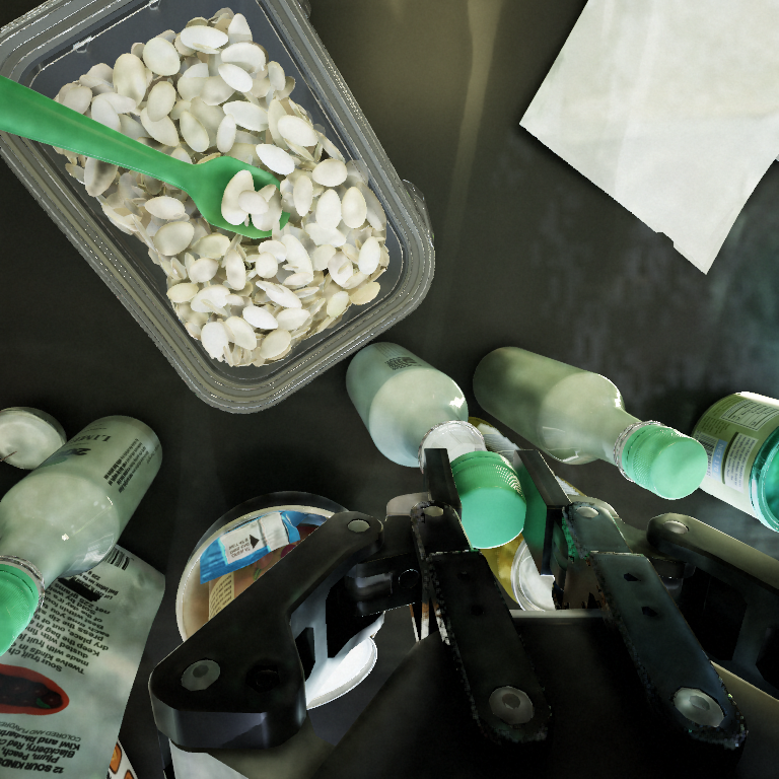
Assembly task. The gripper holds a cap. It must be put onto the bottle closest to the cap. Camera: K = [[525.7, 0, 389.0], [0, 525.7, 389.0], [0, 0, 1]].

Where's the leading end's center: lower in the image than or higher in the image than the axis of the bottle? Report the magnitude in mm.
Higher, 0.2 mm
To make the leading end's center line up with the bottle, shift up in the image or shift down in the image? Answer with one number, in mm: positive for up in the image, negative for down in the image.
-0.2
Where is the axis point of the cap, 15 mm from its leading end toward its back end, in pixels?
(485, 512)
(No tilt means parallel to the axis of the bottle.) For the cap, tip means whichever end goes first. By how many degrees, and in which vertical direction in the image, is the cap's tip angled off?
14.3° up
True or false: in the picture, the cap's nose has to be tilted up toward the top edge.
False
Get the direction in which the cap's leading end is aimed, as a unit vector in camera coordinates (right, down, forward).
[0.00, -0.46, 0.89]
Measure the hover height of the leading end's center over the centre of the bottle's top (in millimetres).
10.5 mm
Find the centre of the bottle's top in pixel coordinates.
(467, 470)
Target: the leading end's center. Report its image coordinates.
(478, 481)
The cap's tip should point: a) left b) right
a
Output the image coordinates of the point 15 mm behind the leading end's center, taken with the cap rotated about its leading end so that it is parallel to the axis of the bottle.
(496, 501)
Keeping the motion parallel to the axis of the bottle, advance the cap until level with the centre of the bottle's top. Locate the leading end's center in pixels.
(467, 470)
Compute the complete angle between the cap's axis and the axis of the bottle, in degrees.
18.2 degrees
